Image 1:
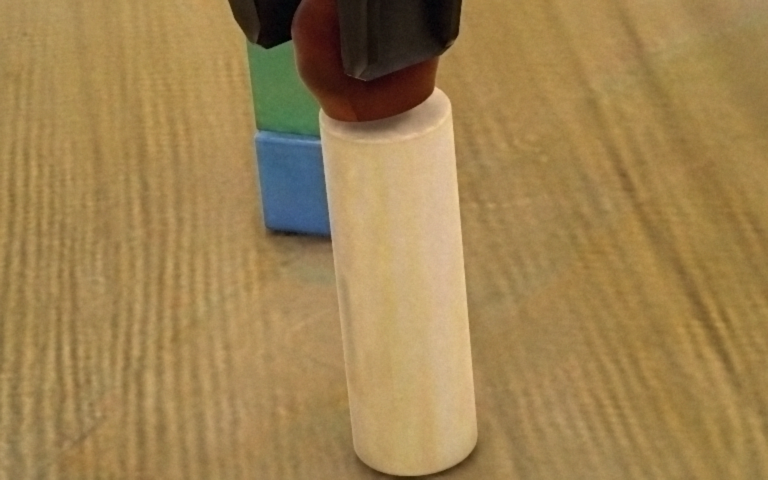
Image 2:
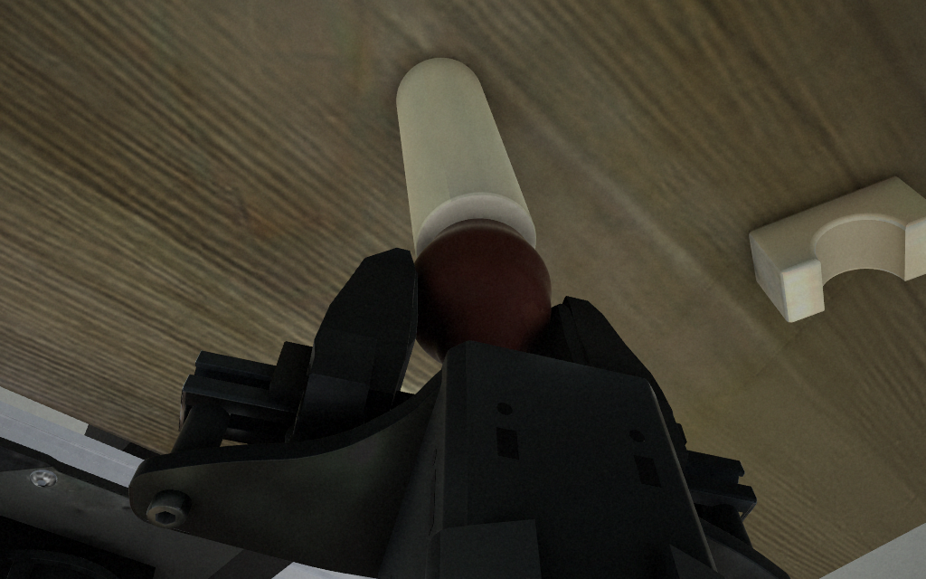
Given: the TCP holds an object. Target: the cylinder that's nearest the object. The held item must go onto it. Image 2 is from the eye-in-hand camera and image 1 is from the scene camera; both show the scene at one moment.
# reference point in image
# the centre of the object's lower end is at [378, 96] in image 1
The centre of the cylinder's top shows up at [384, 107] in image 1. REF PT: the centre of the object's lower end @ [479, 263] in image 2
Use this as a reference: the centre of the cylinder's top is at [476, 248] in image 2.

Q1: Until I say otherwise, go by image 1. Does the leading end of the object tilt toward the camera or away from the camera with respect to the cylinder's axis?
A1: toward
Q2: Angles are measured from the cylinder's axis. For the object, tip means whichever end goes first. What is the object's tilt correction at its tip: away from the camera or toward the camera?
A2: The tip needs 4° away from the camera.
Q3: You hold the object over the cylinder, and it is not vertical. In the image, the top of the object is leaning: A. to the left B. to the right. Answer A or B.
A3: A
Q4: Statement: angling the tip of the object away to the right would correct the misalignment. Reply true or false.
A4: false
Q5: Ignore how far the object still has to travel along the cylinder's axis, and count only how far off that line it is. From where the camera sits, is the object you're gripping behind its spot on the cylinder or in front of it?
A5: In front
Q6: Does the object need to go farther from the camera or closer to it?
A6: Farther from the camera, by 1.4 mm.
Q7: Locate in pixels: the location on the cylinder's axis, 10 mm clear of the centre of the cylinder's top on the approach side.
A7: [380, 66]
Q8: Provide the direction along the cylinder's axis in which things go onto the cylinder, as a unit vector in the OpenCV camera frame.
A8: [0.08, 0.86, 0.50]
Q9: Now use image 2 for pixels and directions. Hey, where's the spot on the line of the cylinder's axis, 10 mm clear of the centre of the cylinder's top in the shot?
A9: [482, 273]
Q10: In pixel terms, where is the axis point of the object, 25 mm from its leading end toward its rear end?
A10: [479, 334]
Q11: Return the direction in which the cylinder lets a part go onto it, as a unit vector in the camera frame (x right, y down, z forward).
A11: [-0.13, -0.61, 0.78]
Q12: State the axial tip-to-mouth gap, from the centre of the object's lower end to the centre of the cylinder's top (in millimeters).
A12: 3.5 mm
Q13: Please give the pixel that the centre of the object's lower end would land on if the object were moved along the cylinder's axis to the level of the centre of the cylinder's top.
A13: [476, 254]
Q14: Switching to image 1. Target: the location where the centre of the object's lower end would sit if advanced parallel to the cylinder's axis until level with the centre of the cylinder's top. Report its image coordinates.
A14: [380, 110]
